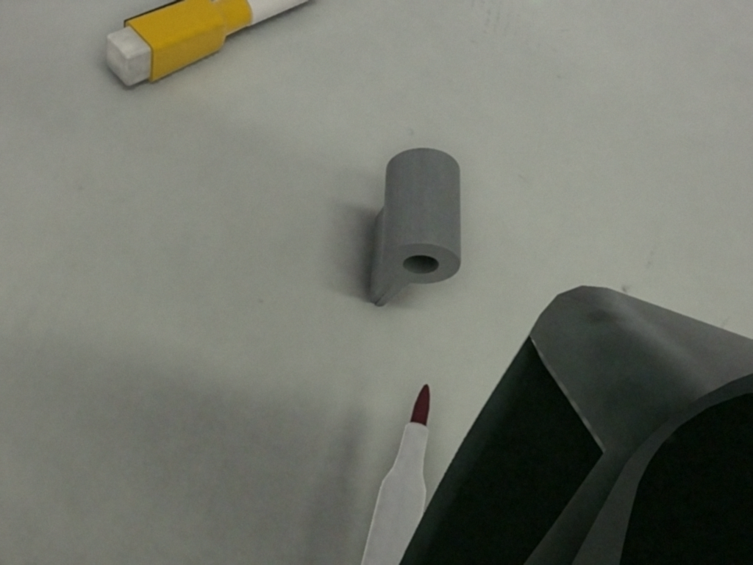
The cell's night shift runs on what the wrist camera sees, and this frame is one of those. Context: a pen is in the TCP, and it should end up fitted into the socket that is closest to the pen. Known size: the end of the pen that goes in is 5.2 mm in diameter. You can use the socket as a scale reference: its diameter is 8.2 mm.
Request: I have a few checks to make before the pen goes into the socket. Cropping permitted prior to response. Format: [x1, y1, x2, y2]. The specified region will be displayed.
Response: [150, 175, 540, 565]
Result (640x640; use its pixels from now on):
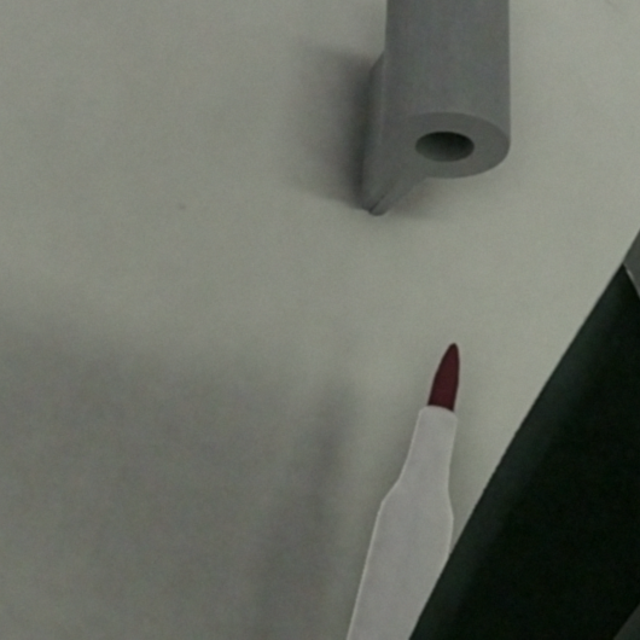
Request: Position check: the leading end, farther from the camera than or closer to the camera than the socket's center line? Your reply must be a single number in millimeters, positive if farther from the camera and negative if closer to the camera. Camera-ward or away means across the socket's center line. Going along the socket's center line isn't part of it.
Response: -0.1
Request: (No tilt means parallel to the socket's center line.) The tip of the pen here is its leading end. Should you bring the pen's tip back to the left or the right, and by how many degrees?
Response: The left, 11°
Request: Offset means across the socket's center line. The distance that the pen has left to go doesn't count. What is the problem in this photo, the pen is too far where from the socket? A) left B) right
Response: B
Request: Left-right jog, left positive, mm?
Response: 1.7 mm
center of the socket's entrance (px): (444, 146)
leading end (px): (454, 343)
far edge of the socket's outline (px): (444, 161)
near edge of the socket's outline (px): (444, 131)
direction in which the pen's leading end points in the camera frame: [0.24, -0.85, 0.46]
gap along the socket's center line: 28.5 mm
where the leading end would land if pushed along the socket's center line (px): (457, 146)
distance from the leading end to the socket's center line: 1.7 mm
